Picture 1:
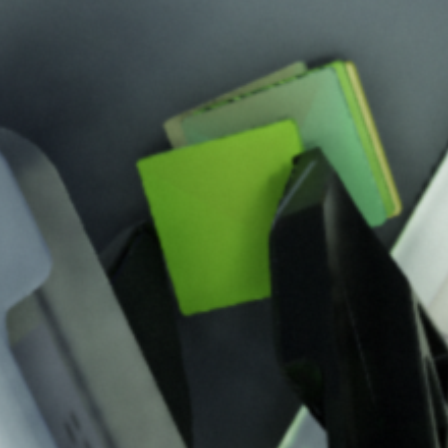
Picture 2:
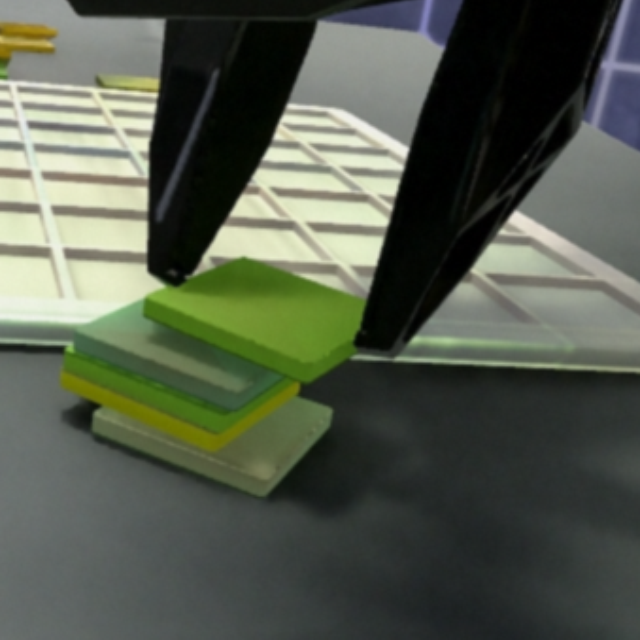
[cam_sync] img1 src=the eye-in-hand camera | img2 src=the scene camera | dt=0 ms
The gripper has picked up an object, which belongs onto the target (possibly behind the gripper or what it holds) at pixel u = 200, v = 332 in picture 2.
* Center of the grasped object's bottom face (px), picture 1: (240, 216)
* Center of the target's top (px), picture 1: (282, 171)
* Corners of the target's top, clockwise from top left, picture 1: (177, 120), (332, 65), (388, 223), (235, 272)
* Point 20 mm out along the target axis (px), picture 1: (260, 197)
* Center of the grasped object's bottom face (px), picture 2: (269, 323)
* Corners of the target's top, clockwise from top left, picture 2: (71, 328), (169, 285), (323, 336), (239, 392)
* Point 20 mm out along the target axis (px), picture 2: (220, 200)
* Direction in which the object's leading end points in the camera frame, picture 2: [-0.10, 0.93, 0.36]
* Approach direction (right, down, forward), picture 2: [-0.10, 0.94, 0.33]
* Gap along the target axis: 2.9 mm
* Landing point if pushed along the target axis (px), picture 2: (265, 342)
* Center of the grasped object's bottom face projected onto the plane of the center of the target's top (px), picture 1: (243, 212)
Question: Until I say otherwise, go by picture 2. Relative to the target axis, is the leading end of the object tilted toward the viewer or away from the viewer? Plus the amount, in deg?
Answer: 2° away
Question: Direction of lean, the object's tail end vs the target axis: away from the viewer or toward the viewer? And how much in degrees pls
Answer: 2° toward
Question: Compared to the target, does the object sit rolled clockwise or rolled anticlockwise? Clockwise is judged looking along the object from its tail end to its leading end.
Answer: Clockwise
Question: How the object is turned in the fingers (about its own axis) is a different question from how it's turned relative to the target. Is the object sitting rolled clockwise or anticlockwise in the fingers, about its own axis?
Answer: Clockwise
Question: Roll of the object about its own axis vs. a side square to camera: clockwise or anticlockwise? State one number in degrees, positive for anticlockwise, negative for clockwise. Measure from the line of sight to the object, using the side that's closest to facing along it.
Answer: -27
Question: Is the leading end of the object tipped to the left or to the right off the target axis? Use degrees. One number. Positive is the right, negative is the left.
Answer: 0
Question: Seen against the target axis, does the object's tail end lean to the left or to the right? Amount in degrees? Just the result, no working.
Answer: 0°
